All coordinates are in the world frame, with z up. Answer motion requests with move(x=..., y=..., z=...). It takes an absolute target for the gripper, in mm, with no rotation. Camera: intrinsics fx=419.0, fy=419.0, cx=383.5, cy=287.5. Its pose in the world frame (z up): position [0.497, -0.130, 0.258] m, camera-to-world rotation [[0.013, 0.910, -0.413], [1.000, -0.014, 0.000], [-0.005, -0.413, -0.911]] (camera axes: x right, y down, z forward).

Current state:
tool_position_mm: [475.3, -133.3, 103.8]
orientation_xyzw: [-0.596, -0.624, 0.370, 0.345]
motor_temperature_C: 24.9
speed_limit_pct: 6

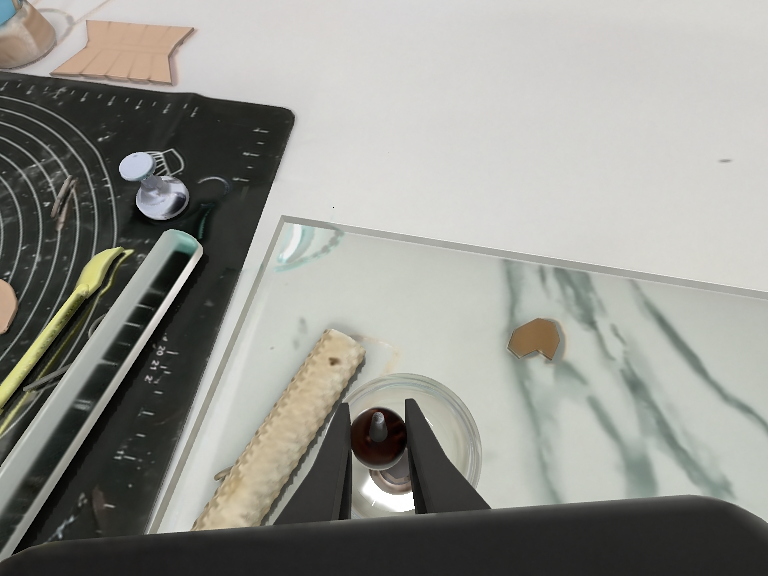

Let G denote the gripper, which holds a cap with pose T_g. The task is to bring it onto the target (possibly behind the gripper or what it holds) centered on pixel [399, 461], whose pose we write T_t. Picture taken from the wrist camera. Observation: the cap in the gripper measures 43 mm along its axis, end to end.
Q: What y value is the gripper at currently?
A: -133.3
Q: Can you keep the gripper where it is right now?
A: move(x=475.3, y=-133.3, z=103.8)
